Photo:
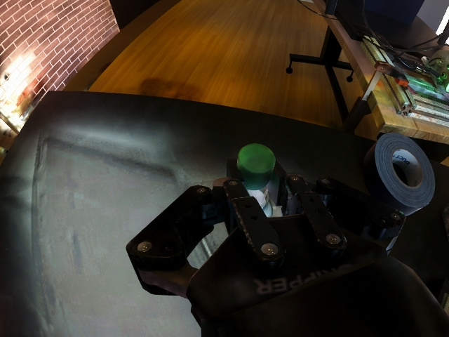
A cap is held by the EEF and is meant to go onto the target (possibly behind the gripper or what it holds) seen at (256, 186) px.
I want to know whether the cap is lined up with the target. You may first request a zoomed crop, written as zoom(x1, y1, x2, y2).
zoom(190, 130, 290, 230)
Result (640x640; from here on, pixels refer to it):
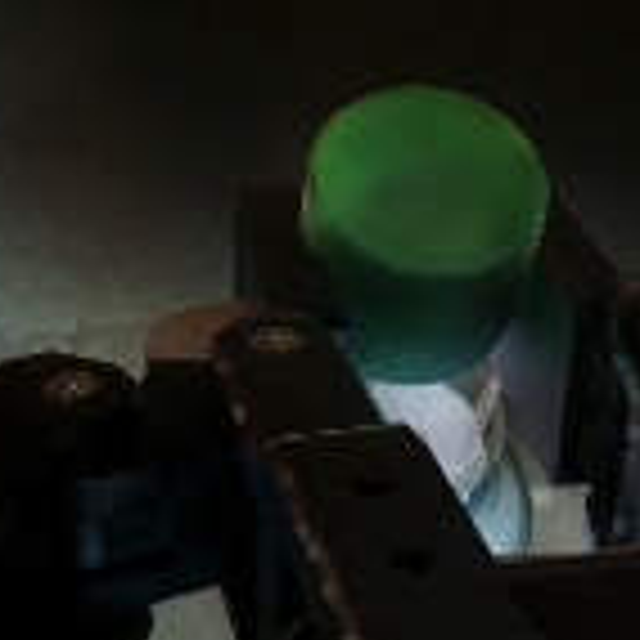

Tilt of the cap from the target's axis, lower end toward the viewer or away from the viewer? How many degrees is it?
Toward, 7 deg

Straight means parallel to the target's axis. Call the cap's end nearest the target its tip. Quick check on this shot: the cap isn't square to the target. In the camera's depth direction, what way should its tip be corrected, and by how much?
Away from the camera, 7°

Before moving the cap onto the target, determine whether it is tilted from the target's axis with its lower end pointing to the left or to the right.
Left

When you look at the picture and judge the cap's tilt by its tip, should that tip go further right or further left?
The tip should go further right.

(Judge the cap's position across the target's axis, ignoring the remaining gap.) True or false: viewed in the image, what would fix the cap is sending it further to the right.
True

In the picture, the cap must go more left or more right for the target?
More right
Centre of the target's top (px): (426, 362)
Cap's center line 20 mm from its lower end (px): (427, 189)
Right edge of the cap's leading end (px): (508, 314)
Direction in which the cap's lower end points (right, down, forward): [-0.02, 0.56, 0.83]
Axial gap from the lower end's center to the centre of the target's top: 19.3 mm
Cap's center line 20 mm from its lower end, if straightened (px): (416, 207)
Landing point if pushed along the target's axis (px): (392, 358)
